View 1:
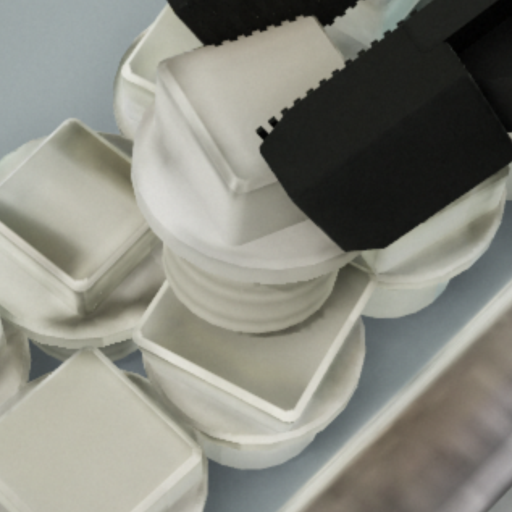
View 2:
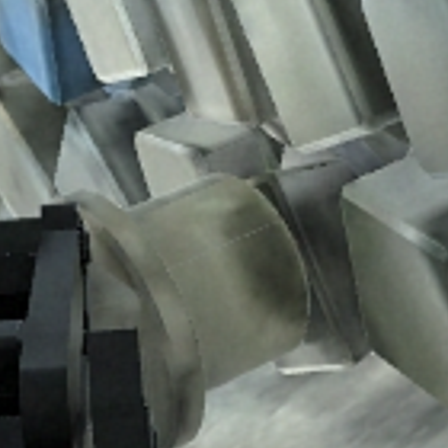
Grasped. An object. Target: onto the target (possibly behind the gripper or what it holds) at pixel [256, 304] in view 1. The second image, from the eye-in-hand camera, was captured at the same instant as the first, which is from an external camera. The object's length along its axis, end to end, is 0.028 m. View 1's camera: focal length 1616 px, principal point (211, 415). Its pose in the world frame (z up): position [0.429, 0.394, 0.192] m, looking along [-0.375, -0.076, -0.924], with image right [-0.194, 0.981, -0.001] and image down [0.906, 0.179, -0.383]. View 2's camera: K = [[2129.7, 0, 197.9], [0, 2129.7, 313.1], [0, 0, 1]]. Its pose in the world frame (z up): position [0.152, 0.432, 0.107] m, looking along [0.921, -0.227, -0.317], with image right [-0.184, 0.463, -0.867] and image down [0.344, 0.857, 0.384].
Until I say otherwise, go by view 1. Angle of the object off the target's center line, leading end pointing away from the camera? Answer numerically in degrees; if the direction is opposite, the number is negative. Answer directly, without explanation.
-7

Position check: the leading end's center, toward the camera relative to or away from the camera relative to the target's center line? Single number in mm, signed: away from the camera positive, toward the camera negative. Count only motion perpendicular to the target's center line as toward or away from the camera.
+4

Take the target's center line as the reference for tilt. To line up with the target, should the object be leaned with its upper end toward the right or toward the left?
Its upper end should be leaned toward the left.
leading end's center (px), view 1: (249, 263)
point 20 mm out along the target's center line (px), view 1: (260, 215)
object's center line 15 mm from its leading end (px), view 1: (262, 180)
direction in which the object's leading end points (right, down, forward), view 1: [-0.07, 0.49, 0.87]
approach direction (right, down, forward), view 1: [0.00, 0.38, 0.92]
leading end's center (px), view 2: (256, 260)
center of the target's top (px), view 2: (271, 280)
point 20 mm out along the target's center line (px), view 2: (98, 356)
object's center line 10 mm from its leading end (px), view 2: (174, 297)
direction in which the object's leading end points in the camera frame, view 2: [0.82, -0.37, 0.44]
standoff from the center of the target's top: 2 mm
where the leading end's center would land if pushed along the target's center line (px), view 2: (272, 253)
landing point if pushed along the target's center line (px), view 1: (249, 271)

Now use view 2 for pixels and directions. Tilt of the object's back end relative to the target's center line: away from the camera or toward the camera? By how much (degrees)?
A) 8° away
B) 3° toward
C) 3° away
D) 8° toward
D

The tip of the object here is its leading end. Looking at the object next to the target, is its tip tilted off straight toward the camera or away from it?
Its tip is tilted off away from the camera.
